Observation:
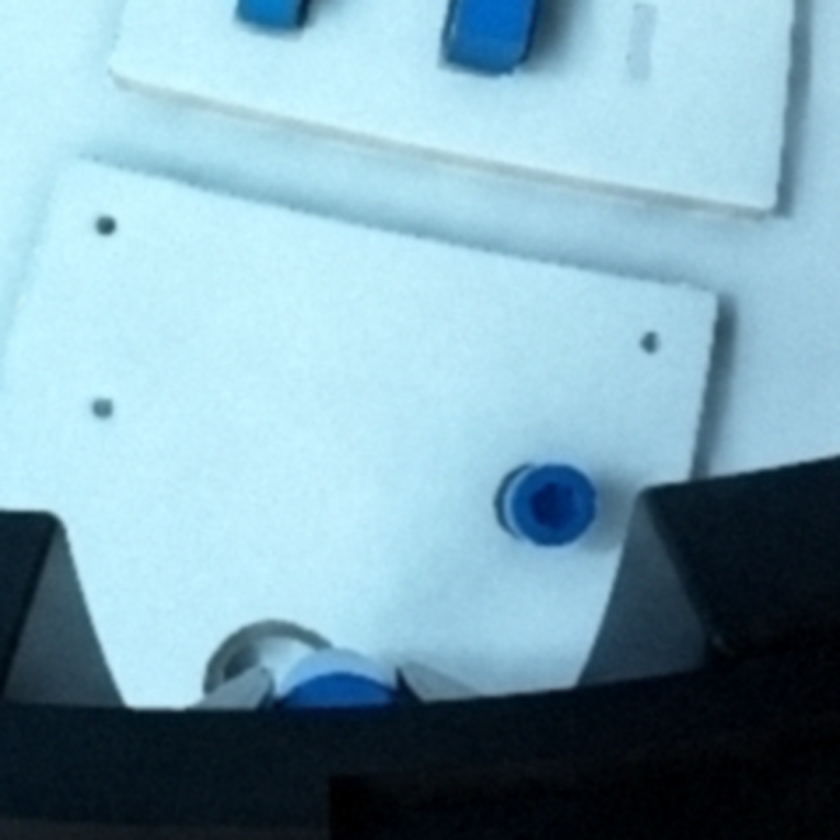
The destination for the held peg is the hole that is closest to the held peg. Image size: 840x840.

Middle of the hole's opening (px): (276, 688)
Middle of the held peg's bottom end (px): (335, 699)
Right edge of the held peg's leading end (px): (392, 698)
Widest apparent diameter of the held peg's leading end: 114 px
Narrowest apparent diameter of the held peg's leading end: 103 px
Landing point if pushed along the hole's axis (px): (333, 682)

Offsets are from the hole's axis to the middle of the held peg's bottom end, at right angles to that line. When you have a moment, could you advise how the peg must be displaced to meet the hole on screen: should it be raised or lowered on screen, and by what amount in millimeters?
Lowered, 1.0 mm
